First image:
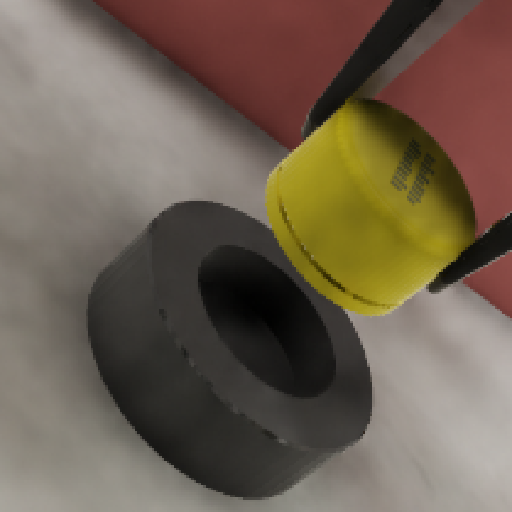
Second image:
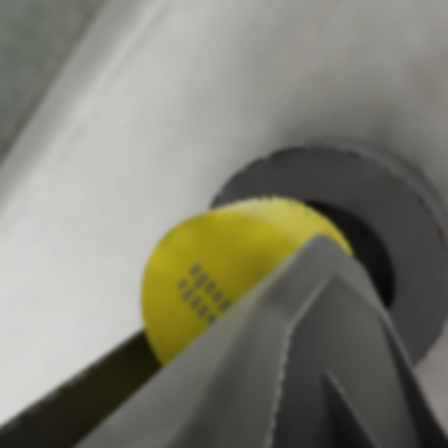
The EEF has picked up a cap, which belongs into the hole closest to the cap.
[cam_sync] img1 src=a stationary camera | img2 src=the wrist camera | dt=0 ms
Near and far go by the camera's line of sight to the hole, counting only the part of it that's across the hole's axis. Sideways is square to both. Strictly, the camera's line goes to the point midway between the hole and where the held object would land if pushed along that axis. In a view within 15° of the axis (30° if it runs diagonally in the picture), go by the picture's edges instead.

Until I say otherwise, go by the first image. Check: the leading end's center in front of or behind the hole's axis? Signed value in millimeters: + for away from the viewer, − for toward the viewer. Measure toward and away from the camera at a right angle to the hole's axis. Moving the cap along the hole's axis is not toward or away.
-6
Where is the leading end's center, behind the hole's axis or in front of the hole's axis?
In front
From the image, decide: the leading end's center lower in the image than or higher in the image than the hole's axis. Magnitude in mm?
Higher, 4 mm
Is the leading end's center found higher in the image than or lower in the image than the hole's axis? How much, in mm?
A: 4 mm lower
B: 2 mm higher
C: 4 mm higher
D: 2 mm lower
C
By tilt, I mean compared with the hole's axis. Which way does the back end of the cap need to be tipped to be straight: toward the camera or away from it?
The back end needs to be tipped away from the camera.
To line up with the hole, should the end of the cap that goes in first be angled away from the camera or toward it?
toward
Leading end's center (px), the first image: (336, 237)
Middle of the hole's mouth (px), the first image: (270, 319)
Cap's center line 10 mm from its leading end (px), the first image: (375, 204)
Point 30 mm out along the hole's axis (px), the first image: (383, 226)
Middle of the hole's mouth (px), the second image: (313, 280)
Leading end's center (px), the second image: (273, 287)
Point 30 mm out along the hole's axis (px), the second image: (265, 336)
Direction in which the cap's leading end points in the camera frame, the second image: [0.44, -0.22, 0.87]
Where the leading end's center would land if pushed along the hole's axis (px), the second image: (312, 248)
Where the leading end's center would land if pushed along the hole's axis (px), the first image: (244, 315)
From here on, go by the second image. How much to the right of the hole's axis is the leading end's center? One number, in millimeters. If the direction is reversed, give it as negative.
-1
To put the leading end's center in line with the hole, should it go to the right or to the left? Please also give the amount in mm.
Right, 1 mm
